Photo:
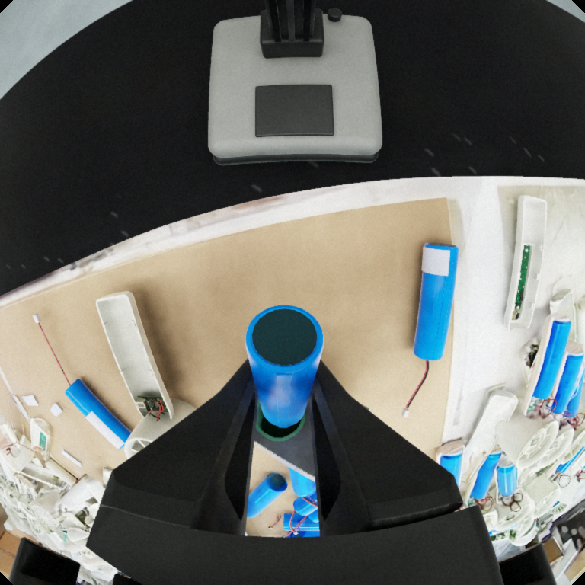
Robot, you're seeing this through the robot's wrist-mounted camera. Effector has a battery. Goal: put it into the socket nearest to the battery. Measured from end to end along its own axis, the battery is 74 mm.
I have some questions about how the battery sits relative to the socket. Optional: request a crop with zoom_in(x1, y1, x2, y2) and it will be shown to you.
zoom_in(210, 320, 360, 470)
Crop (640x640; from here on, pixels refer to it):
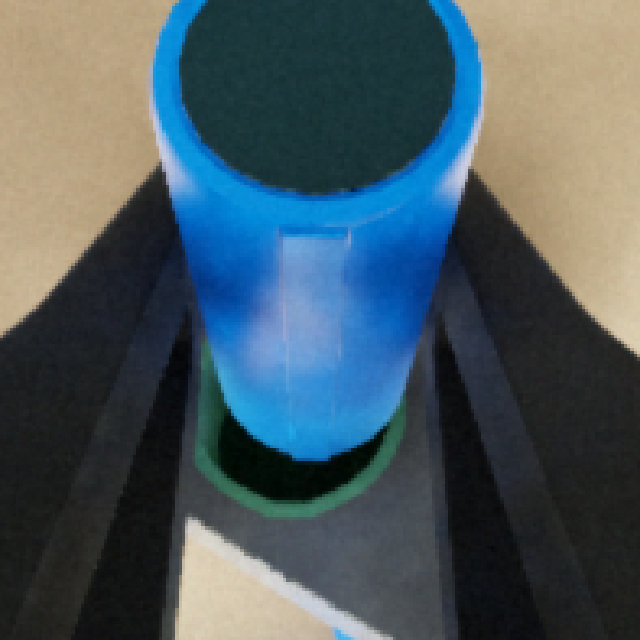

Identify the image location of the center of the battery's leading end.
[312, 373]

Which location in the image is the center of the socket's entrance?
[292, 407]

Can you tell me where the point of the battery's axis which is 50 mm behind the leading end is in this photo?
[314, 215]

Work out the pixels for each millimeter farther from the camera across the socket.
7.9

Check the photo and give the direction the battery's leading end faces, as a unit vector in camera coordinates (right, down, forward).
[-0.03, 0.62, 0.78]

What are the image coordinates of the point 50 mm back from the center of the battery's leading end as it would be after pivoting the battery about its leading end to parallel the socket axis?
[276, 196]

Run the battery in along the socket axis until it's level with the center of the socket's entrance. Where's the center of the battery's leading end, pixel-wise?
[313, 376]

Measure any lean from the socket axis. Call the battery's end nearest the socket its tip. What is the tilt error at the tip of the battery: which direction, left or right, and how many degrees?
Left, 3°

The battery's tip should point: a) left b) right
b

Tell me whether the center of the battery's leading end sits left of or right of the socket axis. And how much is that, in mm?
right, 3.4 mm

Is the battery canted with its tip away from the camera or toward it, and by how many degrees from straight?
Tip away from the camera, 3°

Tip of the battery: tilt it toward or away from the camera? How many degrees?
Toward, 3°

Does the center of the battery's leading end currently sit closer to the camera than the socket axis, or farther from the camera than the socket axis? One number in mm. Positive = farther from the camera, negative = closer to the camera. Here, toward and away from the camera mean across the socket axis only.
+3.2
